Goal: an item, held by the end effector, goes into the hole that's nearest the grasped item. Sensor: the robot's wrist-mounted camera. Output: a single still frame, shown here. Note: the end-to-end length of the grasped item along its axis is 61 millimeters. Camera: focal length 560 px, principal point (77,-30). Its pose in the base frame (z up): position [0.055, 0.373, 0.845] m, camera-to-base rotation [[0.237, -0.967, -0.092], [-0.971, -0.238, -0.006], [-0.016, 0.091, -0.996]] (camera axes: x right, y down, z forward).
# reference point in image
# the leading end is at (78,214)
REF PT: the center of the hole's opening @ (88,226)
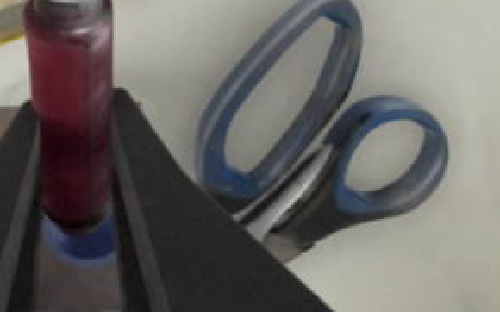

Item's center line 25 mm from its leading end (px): (74,132)
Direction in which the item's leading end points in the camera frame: [0.03, 0.88, 0.48]
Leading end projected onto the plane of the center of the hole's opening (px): (79,236)
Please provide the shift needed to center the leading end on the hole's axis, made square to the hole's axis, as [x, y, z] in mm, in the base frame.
[1.4, -1.8, -2.5]
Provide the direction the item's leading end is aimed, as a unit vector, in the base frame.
[-0.89, -0.24, -0.40]
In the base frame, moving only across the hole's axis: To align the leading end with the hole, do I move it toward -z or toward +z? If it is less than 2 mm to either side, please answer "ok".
-z
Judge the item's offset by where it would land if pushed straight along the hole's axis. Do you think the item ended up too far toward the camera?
Yes
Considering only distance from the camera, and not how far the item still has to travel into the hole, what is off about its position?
It is too close to the camera
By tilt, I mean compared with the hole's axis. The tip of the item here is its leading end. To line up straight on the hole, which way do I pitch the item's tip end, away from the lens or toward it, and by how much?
Toward the lens, 4°
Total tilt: 4°
